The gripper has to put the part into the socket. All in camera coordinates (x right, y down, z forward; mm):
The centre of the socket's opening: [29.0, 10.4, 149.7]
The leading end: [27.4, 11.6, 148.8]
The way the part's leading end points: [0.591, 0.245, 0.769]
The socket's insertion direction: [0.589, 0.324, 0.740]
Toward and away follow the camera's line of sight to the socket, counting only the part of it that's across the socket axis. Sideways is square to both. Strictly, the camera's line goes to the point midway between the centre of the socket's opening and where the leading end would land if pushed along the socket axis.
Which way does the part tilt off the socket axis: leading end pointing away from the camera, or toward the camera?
away
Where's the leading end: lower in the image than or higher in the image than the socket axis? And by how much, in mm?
2 mm lower
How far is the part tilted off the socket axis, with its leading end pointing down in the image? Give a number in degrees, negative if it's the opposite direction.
-4
